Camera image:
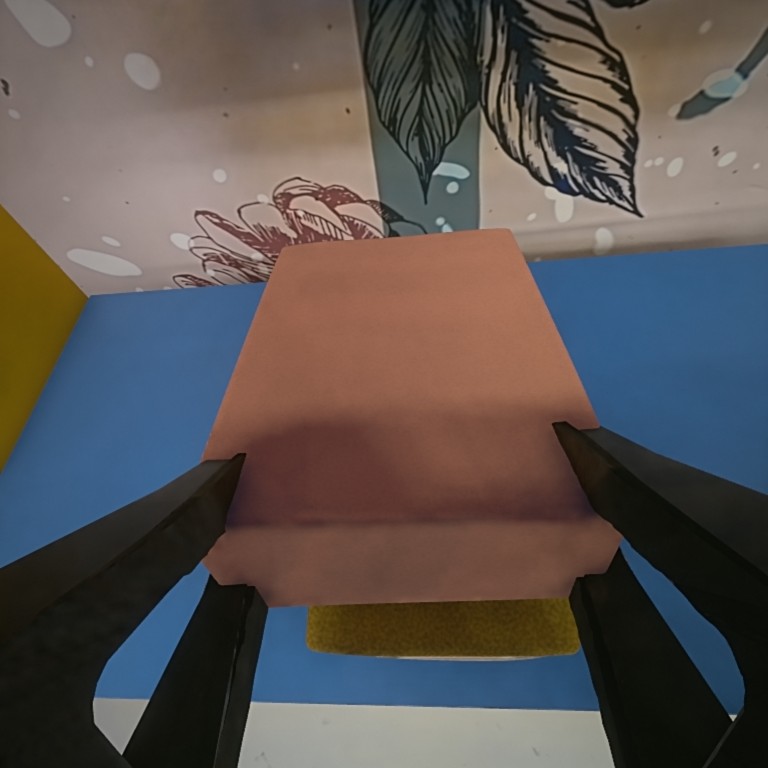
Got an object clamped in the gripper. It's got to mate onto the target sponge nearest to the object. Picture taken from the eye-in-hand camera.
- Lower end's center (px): [406, 416]
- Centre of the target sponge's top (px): [430, 447]
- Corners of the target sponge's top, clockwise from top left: [332, 318], [512, 302], [590, 654], [311, 660]
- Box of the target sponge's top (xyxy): [311, 302, 590, 660]
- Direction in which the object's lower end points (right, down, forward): [0.11, 0.73, 0.67]
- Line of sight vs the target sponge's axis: 25 degrees
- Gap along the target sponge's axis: 21 mm
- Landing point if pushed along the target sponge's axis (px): [411, 448]
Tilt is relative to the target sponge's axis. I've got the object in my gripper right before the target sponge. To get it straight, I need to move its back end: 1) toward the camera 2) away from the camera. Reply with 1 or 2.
1
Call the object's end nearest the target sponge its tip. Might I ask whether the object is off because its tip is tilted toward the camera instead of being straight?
Yes
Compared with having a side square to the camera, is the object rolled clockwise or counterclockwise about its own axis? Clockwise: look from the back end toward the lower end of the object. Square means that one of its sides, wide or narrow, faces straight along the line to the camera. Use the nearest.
Clockwise
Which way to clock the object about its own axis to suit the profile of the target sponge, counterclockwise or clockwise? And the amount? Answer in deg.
0 degrees
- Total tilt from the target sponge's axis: 15 degrees
